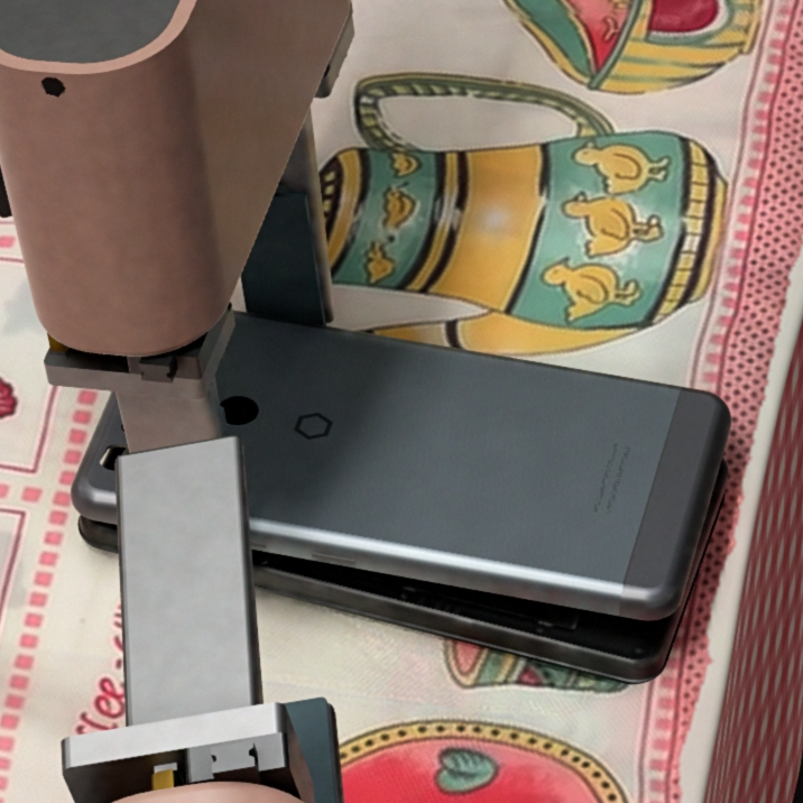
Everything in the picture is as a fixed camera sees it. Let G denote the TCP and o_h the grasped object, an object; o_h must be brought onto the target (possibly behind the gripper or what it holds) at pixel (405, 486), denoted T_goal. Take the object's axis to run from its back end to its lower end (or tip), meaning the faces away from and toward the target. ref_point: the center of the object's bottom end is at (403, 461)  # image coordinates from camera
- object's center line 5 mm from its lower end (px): (402, 446)
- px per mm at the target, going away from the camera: 3.1
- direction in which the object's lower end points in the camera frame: [0.02, 0.72, 0.69]
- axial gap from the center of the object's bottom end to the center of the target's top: 9 mm
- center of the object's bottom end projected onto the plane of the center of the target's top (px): (402, 483)
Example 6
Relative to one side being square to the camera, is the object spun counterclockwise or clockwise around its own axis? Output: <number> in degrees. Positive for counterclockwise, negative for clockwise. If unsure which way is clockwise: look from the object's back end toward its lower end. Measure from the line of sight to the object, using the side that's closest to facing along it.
-14
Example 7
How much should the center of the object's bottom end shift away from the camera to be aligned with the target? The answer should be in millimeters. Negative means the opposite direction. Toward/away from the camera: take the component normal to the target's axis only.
-1
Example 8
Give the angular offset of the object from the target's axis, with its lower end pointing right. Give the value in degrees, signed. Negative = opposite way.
1
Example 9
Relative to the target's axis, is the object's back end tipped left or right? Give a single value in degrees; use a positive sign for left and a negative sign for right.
1
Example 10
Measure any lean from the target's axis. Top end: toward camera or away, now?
away
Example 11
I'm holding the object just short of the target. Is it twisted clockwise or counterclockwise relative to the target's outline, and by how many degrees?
Counterclockwise, 3 degrees.
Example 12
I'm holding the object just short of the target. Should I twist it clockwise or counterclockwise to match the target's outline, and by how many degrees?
Clockwise, 3 degrees.
